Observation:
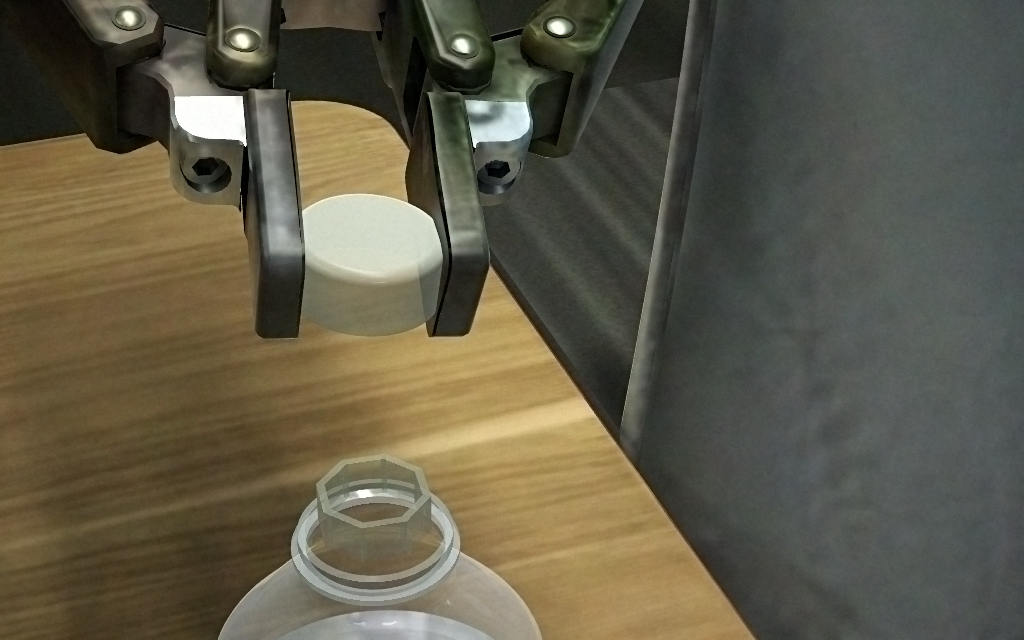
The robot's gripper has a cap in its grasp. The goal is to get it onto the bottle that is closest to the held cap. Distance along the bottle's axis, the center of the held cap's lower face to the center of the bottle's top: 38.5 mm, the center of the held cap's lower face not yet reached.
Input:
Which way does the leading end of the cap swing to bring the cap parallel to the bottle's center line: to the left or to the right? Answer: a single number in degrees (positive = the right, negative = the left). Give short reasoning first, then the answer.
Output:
Leading end at (363, 290)
10 mm back along its center line: (368, 239)
If it were straight, that would be at (361, 238)
The difference has a component of 6.3 px to the right
At about 6.28 px/mm, that's 6.3 / 6.28 = 1.0 mm
Its upper end leans asin(1.0 / 10) = 6° that way, so its leading end points to the left
Answer: 6
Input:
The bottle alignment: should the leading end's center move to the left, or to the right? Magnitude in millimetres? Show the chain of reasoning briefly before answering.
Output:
Leading end at (363, 290), bottle at (373, 489)
Gap along the axis ≈ 38.5 mm
Pushed straight on, it lands at (369, 473)
Its miss has a component of 3.5 px to the left
Scale that way ≈ 5.75 px/mm
Offset = 3.5 / 5.75 = 0.6 mm
Answer: right, 0.6 mm
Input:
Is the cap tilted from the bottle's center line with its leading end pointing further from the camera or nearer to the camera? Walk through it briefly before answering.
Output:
If it were straight, the cap would be seen about 57° from end-on
It's seen about 55° from end-on
Its upper end leans 57 - 55 = 2° nearer to the camera, so its leading end points further from the camera
Answer: further
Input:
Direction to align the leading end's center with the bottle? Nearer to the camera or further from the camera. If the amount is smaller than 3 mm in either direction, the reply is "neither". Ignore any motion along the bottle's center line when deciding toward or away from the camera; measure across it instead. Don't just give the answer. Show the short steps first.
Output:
Leading end at (363, 290), bottle at (373, 489)
Gap along the axis ≈ 38.5 mm
Pushed straight on, it lands at (369, 473)
Its miss has a component of 16.7 px further from the camera
Scale that way ≈ 3.66 px/mm
Offset = 16.7 / 3.66 = 4.6 mm
Answer: nearer
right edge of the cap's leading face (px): (440, 294)
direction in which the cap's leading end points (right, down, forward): [-0.12, 0.81, 0.58]
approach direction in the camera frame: [-0.02, 0.83, 0.56]
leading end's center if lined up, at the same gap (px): (367, 305)
